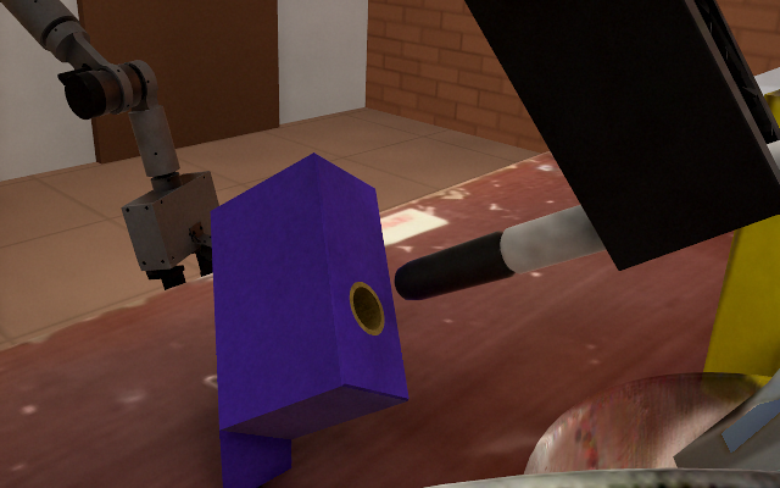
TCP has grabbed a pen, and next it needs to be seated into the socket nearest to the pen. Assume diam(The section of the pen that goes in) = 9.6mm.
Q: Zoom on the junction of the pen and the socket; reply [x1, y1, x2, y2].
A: [340, 170, 560, 390]
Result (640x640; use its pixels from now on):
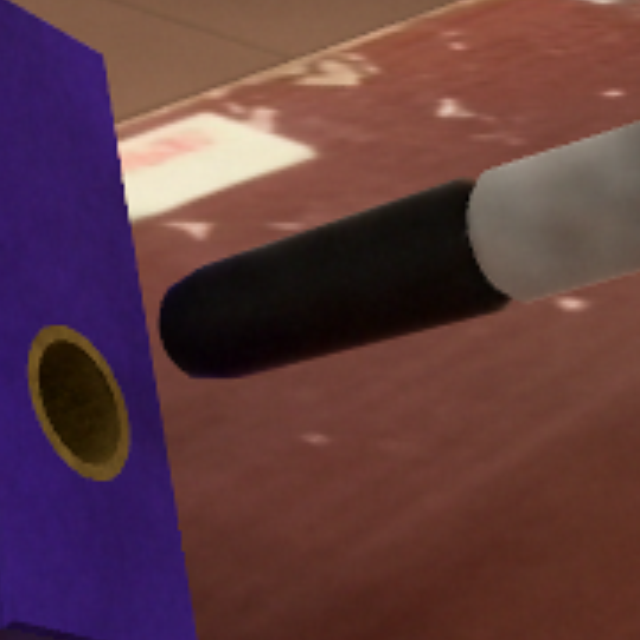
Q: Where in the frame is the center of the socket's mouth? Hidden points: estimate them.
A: (79, 402)
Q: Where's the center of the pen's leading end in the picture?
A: (181, 333)
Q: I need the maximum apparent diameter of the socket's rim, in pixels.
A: 133
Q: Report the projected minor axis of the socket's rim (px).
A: 70
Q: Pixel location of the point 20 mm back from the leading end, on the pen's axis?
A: (398, 268)
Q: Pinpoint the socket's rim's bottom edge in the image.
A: (105, 463)
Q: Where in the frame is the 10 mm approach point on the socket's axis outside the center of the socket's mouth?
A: (182, 359)
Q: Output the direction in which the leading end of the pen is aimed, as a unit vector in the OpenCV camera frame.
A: [-0.78, 0.27, 0.56]
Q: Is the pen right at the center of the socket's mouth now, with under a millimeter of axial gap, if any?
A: no
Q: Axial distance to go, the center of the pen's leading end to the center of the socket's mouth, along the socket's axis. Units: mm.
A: 9.2 mm
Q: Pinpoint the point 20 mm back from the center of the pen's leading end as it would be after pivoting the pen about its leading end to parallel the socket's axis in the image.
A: (401, 241)
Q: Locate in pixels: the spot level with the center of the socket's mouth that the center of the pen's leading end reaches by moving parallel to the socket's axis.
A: (87, 373)
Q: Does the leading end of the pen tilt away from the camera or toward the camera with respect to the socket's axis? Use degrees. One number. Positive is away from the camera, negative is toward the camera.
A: 6.2
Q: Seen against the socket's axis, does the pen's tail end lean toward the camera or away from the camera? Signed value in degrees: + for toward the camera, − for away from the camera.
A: 6.2
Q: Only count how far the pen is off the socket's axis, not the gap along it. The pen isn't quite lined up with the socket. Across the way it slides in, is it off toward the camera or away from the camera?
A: away
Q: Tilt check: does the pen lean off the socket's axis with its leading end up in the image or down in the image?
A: up
